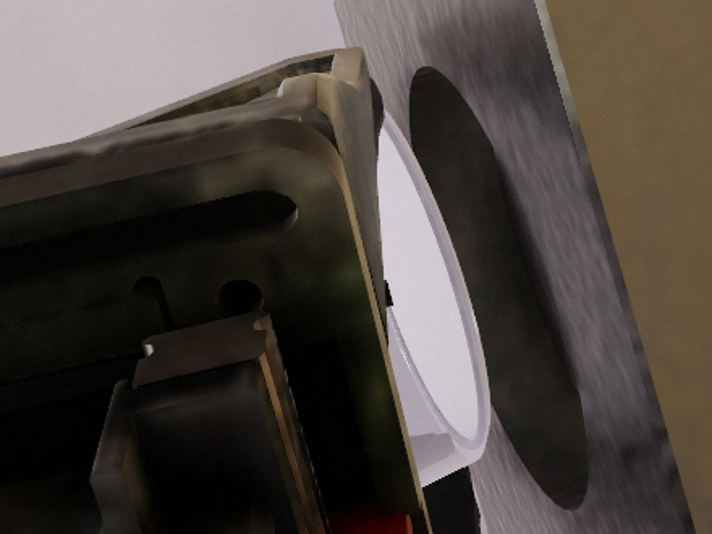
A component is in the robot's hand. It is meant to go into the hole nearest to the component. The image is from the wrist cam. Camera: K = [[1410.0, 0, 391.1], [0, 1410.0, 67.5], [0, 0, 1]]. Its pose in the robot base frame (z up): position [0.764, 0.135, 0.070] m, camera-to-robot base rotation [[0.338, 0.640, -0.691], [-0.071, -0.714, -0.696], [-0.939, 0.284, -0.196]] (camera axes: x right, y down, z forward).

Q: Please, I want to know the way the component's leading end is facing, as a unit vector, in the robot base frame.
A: [-0.03, -0.02, -1.00]
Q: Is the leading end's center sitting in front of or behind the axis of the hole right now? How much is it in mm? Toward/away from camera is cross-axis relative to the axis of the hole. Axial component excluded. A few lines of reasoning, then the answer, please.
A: Leading end at (416, 267), hole at (489, 284)
Gap along the axis ≈ 4.2 mm
Pushed straight in, it lands at (445, 257)
Its miss has a component of 32.5 px away from the viewer
Scale that way ≈ 1.56 px/mm
Offset = 32.5 / 1.56 = 20.8 mm
Answer: Behind, 20.8 mm
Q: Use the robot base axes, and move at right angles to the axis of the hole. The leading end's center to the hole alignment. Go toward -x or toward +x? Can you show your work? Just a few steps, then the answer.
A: Move toward the bottom of the picture ≈ 5.1 mm, along [0.81, -0.59, 0.00]
Move away from the viewer ≈ -20.9 mm, along [-0.59, -0.81, 0.00]
x: 5.1 × 0.81 + -20.9 × -0.59 = 16.5 mm
Answer: +x
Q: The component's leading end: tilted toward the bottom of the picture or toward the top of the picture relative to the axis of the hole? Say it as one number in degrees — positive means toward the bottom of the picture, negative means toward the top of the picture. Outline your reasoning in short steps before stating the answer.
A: Leading end at (416, 267)
10 mm back along its center line: (348, 290)
If it were straight, that would be at (347, 290)
The difference has a component of 0.8 px toward the bottom of the picture
At about 7.47 px/mm, that's 0.8 / 7.47 = 0.1 mm
Its tail end leans asin(0.1 / 10) = 1° that way, so its leading end points toward the top of the picture
Answer: -1
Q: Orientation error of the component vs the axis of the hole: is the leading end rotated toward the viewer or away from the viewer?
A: Away
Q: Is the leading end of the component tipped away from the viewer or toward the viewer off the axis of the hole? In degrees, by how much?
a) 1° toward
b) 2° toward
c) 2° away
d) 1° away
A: c
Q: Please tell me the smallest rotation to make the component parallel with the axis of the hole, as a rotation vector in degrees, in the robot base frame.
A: [1, -2, 0]
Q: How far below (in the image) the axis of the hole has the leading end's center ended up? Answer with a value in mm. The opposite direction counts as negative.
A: -5.1
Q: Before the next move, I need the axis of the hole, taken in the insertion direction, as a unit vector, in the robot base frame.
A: [0.00, 0.00, -1.00]
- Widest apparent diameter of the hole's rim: 467 px
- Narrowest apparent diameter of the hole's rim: 100 px
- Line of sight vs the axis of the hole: 78°
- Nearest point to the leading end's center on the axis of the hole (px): (456, 295)
